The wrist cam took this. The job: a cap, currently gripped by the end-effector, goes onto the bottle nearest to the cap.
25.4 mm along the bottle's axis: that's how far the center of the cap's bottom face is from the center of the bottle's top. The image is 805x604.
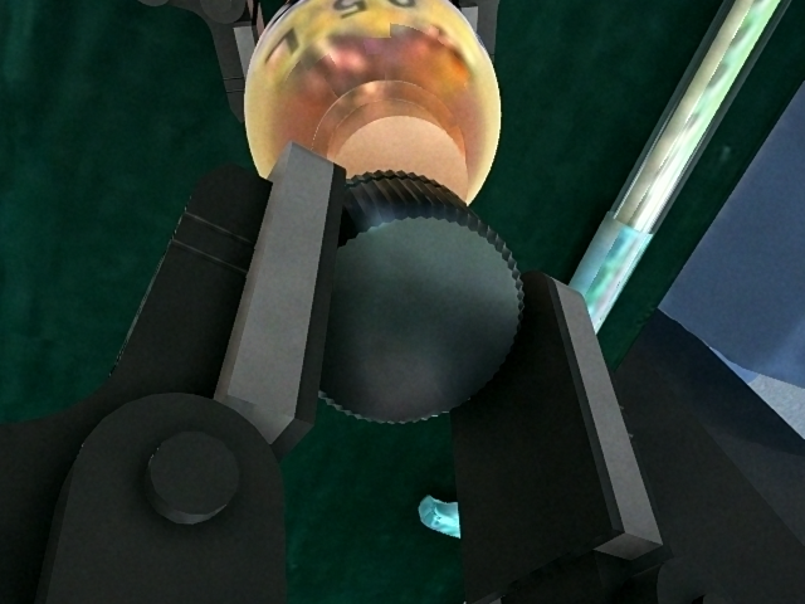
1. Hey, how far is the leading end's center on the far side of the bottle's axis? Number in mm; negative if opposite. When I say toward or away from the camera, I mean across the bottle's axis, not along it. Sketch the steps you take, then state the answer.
Leading end at (385, 275), bottle at (399, 188)
Gap along the axis ≈ 25.4 mm
Pushed straight on, it lands at (370, 213)
Its miss has a component of 14.9 px away from the camera
Scale that way ≈ 5.41 px/mm
Offset = 14.9 / 5.41 = 2.8 mm
Answer: 2.8
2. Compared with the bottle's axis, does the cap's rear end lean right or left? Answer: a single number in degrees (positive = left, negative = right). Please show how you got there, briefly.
Leading end at (385, 275)
10 mm back along its center line: (400, 303)
If it were straight, that would be at (393, 308)
The difference has a component of 8.6 px right
At about 7.84 px/mm, that's 8.6 / 7.84 = 1.1 mm
Its rear end leans asin(1.1 / 10) = 6° that way, so its leading end points left
Answer: -6
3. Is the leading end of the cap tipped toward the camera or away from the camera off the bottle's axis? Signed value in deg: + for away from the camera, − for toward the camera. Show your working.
If it were straight, the cap would be seen about 26° from end-on
It's seen about 24° from end-on
Its rear end leans 26 - 24 = 2° toward the camera, so its leading end points away from the camera
Answer: 2
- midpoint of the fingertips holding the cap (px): (404, 301)
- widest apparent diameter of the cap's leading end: 212 px
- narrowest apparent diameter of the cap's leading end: 193 px
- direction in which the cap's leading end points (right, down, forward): [-0.22, -0.40, 0.89]
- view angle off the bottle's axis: 19°
